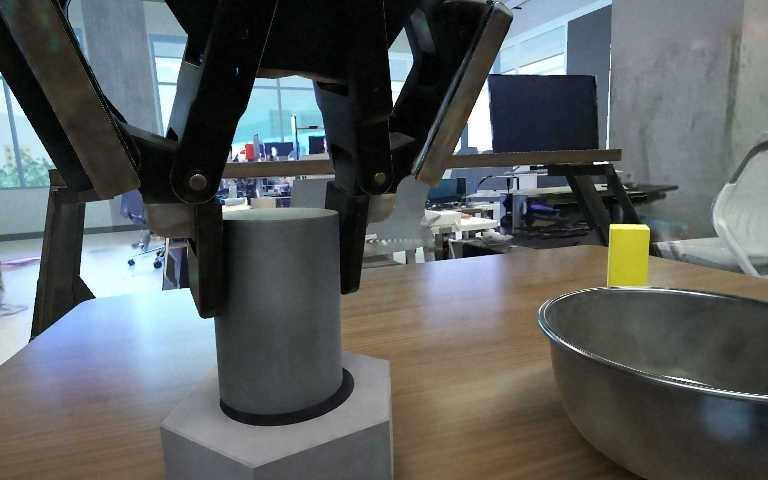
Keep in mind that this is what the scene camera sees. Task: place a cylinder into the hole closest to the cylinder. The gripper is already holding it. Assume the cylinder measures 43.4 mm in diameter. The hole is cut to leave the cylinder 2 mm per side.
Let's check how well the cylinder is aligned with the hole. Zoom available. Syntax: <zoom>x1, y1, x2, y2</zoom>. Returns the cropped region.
<zoom>130, 120, 490, 480</zoom>
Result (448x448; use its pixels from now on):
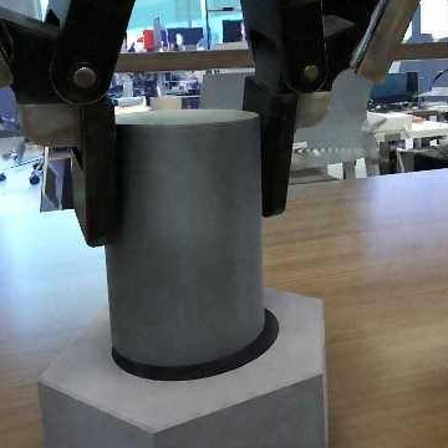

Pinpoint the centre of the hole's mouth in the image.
(197, 333)

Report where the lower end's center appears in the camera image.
(190, 326)

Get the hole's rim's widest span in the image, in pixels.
169 px

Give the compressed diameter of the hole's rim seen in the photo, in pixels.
78 px

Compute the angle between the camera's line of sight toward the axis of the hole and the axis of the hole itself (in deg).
63 degrees

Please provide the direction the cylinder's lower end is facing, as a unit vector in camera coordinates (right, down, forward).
[0.01, 0.99, 0.16]

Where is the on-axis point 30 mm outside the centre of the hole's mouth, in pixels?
(190, 235)

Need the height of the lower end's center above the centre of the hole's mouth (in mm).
2 mm

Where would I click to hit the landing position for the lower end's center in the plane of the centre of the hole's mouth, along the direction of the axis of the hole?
(190, 332)

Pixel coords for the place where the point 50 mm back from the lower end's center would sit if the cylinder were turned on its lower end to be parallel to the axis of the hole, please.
(176, 159)

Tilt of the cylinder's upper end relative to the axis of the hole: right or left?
Right

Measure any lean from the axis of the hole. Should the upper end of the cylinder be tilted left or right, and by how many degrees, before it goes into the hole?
Left, 2 degrees

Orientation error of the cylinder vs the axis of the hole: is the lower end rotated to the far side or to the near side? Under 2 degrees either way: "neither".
neither
